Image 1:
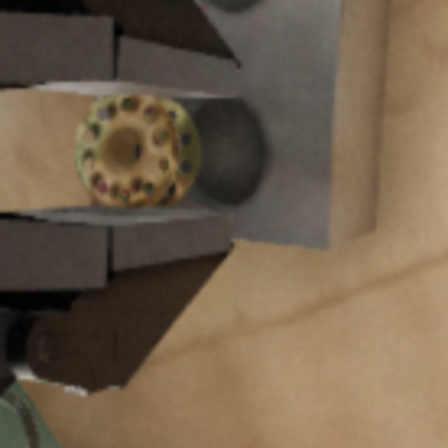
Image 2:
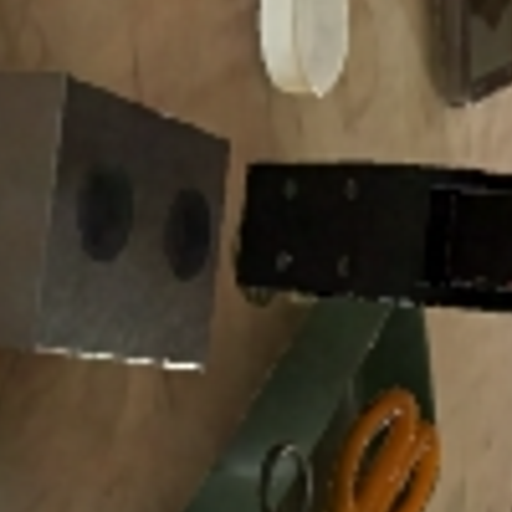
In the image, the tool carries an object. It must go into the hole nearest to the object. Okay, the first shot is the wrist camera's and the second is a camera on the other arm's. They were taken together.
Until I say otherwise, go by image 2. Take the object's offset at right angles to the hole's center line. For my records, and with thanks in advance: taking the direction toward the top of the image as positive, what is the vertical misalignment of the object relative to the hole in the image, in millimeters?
-5.3 mm
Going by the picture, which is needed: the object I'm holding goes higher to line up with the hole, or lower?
higher
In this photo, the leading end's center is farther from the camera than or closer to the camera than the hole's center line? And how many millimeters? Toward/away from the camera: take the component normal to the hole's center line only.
closer, 0.5 mm
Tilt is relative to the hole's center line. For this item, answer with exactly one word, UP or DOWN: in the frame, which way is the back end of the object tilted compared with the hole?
UP
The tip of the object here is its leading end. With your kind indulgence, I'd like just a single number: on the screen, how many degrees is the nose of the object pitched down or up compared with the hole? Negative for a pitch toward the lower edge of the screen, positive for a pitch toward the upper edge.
-9°
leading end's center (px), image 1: [150, 153]
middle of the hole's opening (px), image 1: [217, 150]
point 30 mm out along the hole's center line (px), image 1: [138, 160]
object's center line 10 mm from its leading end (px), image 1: [128, 152]
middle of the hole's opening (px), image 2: [188, 233]
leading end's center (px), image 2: [255, 261]
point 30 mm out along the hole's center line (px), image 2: [310, 240]
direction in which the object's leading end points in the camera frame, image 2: [-0.78, 0.15, 0.61]
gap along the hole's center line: 17.2 mm
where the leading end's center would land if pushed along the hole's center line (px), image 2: [186, 256]
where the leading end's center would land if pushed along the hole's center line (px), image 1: [194, 148]
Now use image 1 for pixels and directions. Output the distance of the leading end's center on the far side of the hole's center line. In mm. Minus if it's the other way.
5.2
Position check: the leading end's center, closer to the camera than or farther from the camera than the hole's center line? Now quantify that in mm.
farther, 5.2 mm
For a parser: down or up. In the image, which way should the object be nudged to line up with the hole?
down
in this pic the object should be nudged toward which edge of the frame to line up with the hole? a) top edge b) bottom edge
b
